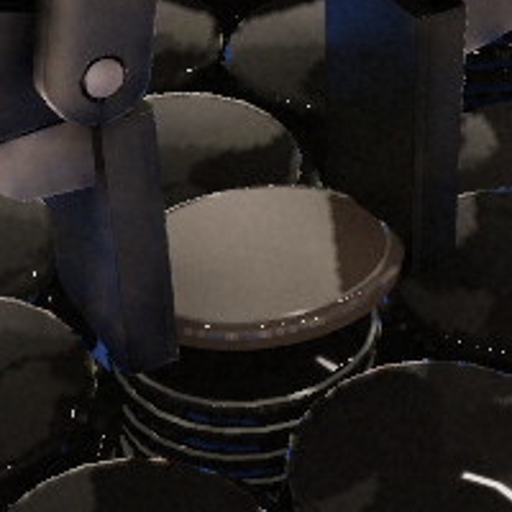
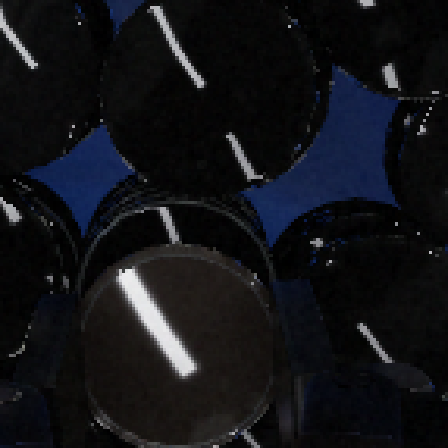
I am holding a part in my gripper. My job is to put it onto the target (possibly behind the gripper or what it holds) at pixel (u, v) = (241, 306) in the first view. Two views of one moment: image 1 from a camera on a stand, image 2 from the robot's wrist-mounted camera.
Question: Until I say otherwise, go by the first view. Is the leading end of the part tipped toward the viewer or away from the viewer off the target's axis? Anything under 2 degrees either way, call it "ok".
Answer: toward
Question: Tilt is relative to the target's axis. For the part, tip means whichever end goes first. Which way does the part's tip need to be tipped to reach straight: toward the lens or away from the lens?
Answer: Away from the lens, by 9.0°.
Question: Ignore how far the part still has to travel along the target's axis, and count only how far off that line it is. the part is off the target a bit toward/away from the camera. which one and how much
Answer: toward, 5.2 mm
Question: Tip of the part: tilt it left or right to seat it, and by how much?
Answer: Left by 4.2°
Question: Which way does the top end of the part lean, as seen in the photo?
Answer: Left
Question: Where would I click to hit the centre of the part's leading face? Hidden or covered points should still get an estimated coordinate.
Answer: (257, 272)
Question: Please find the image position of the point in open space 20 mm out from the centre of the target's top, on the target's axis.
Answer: (236, 183)
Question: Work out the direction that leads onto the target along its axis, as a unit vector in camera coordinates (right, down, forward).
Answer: [0.07, 0.72, 0.69]
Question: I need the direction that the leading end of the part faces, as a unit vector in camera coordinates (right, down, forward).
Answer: [0.14, 0.82, 0.56]
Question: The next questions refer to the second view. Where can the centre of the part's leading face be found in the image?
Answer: (176, 348)
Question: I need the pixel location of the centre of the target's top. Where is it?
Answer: (176, 297)
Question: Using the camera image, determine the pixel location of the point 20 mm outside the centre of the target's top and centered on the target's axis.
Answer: (177, 341)
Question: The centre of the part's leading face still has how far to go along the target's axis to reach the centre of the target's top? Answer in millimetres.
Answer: 9.8 mm
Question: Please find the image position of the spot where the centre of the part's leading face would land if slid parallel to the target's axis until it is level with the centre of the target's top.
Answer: (176, 326)
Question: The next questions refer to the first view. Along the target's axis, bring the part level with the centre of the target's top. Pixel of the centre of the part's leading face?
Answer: (259, 331)
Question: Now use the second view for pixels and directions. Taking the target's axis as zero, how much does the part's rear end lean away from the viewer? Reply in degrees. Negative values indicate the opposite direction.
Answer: -9.9
